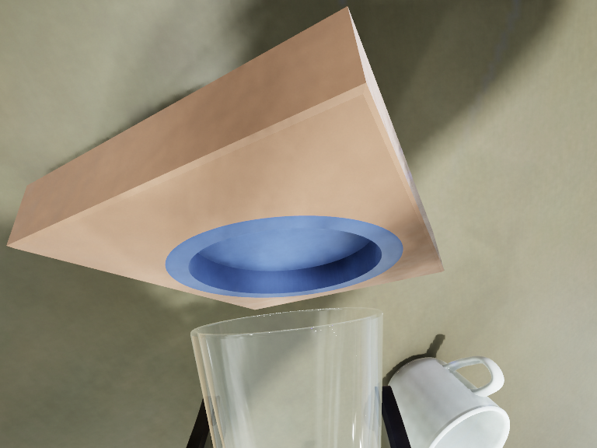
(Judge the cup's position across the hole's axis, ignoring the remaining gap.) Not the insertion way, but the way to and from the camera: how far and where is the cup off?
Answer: 9 mm too far from the camera
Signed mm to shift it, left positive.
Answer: -1 mm
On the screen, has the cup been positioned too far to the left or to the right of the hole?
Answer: It has been positioned too far to the left.
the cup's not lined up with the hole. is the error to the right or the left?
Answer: to the left
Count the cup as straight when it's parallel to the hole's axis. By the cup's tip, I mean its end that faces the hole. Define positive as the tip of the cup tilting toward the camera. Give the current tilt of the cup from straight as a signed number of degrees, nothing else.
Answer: 15
